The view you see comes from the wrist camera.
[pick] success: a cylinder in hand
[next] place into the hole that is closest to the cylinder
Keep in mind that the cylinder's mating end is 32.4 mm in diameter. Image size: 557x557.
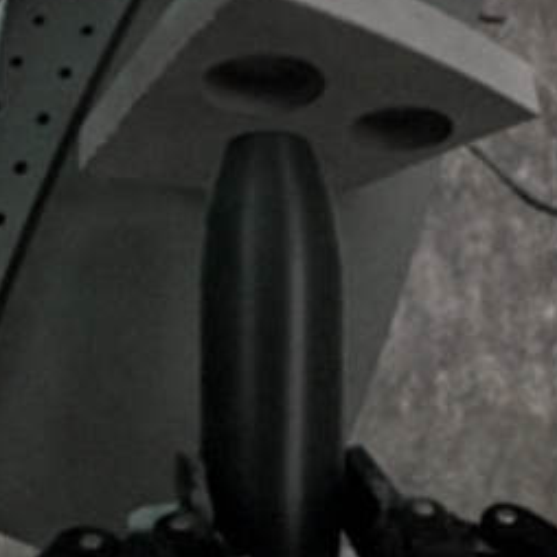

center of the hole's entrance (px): (262, 86)
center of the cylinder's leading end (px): (267, 142)
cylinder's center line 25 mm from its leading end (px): (270, 229)
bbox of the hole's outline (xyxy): [199, 53, 326, 114]
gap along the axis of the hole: 17.1 mm
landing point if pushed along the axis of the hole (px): (264, 90)

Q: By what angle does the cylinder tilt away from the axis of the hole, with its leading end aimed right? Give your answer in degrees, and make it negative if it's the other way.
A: 1

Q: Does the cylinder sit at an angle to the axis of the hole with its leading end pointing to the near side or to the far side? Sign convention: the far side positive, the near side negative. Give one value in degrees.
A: -4

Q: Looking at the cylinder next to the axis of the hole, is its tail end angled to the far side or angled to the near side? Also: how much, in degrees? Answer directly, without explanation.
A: 4° to the far side

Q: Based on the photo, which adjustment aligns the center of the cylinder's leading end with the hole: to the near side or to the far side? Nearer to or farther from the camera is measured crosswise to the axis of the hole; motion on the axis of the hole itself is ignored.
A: near side

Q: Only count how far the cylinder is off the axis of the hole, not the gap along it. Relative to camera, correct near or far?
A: Near
